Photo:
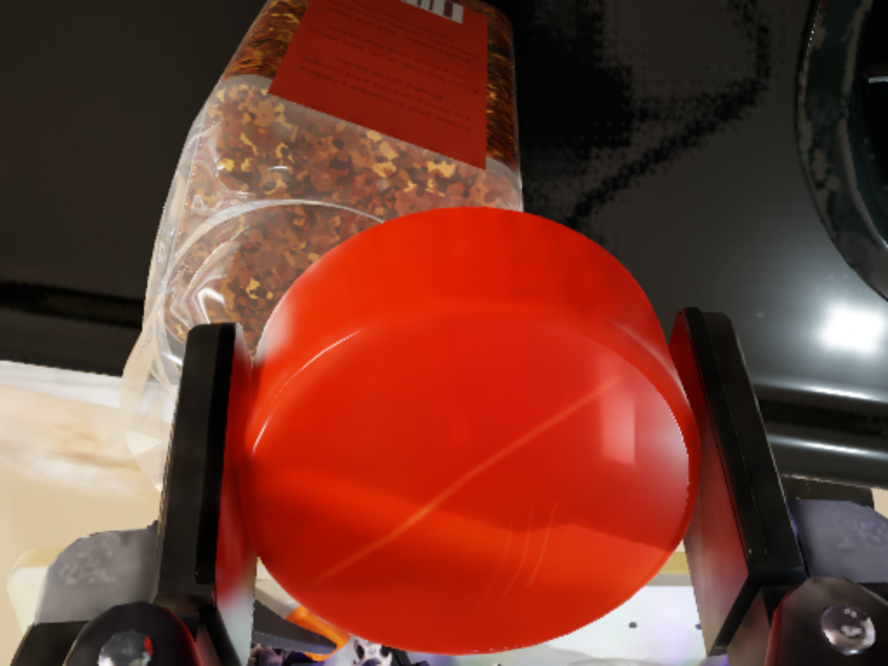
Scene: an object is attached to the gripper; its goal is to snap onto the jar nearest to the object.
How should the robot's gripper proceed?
Swing the object's rear end 5 degrees left, pivoting on its leading end. Shift the object 23 mm left and 14 mm away from the camera. Then slide it straight on.
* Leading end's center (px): (461, 394)
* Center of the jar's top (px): (292, 429)
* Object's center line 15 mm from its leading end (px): (470, 465)
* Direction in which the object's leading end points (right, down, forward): [-0.06, -0.54, 0.84]
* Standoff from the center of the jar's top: 5 mm
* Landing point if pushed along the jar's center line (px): (461, 374)
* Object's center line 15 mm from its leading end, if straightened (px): (459, 467)
